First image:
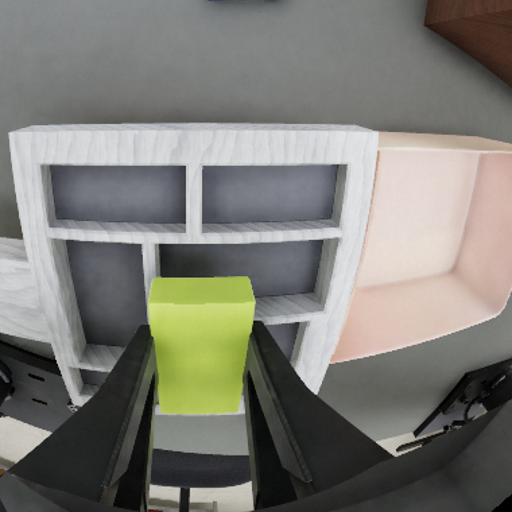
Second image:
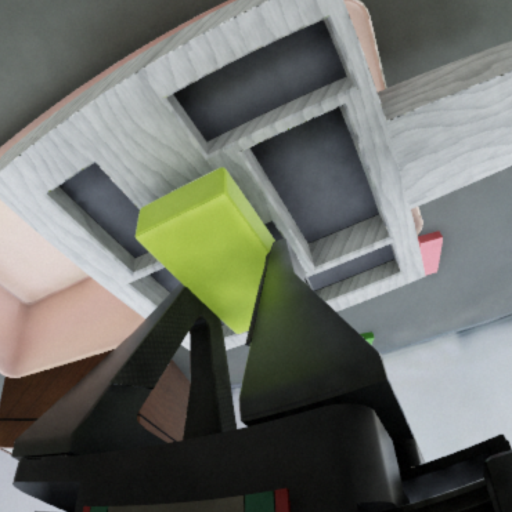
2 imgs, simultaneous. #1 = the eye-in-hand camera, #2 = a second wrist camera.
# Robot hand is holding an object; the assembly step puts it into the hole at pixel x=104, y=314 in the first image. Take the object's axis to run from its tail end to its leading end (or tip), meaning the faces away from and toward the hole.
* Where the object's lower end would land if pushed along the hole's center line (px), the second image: [228, 232]
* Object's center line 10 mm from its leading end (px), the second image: [231, 271]
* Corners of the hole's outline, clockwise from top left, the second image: [240, 152], [346, 105], [392, 238], [313, 269]
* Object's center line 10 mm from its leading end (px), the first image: [200, 364]
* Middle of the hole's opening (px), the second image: [328, 201]
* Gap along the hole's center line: 7.3 mm
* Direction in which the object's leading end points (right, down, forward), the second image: [-0.09, -0.70, 0.71]
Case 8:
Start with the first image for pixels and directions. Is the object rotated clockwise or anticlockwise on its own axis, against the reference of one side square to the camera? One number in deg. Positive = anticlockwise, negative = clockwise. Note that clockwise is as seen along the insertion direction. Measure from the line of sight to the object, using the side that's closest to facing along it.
-1
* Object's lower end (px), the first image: [200, 342]
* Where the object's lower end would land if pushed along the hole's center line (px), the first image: [199, 328]
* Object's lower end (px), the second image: [229, 248]
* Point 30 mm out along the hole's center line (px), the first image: [81, 376]
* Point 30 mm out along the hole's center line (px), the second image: [353, 272]
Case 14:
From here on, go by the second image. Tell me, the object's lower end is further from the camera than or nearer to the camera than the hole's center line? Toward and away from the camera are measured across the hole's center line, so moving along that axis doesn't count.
Further
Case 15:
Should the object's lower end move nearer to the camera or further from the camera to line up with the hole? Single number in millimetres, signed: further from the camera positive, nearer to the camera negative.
-4.1
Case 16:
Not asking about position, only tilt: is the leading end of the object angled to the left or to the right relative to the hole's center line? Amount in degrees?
1° right
